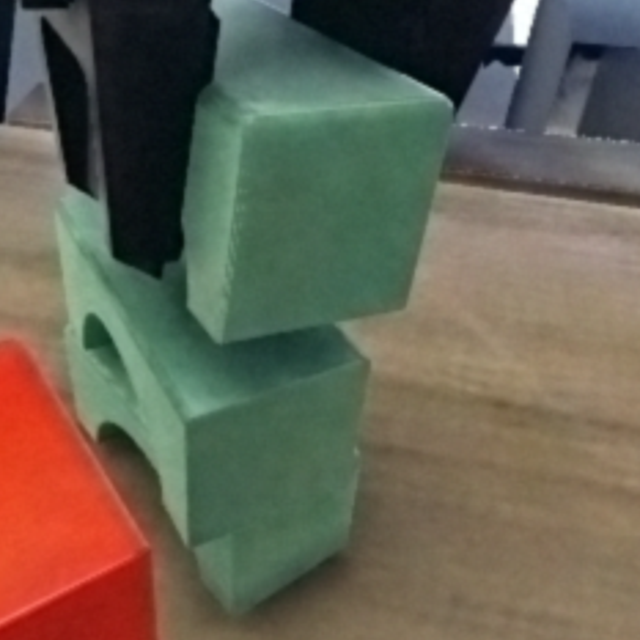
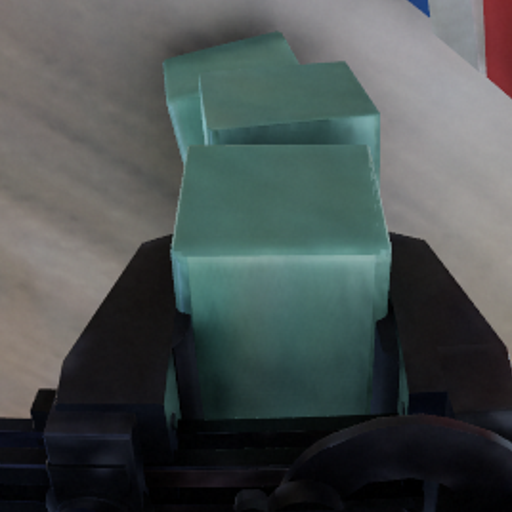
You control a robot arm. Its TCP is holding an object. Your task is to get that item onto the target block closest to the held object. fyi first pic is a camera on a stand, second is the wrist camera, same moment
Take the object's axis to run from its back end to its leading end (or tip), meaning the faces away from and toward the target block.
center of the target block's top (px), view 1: (195, 268)
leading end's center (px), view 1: (221, 228)
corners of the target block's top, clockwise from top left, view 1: (55, 199), (202, 164), (373, 356), (185, 419)
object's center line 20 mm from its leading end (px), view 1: (232, 106)
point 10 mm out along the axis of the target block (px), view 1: (194, 217)
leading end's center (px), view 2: (280, 294)
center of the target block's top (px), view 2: (300, 272)
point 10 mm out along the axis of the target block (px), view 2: (309, 302)
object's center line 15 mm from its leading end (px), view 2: (284, 350)
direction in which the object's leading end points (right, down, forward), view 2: [-0.06, -0.52, 0.85]
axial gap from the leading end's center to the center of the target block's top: 6.7 mm
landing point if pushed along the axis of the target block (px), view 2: (275, 274)
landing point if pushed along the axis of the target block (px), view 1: (221, 262)
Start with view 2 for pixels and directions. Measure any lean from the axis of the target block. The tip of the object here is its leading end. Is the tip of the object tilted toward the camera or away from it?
toward
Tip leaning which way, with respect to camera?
Toward the camera.
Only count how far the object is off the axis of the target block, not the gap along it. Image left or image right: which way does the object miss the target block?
Image left
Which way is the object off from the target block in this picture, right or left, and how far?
Left, 4.4 mm
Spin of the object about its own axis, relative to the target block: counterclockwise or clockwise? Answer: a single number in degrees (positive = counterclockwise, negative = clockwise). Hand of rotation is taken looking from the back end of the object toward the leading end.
-1
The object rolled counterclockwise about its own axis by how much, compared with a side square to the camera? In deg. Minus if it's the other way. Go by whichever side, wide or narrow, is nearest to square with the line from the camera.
-2
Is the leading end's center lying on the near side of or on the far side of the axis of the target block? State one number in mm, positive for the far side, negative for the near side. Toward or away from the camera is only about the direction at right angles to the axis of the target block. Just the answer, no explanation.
-1.2
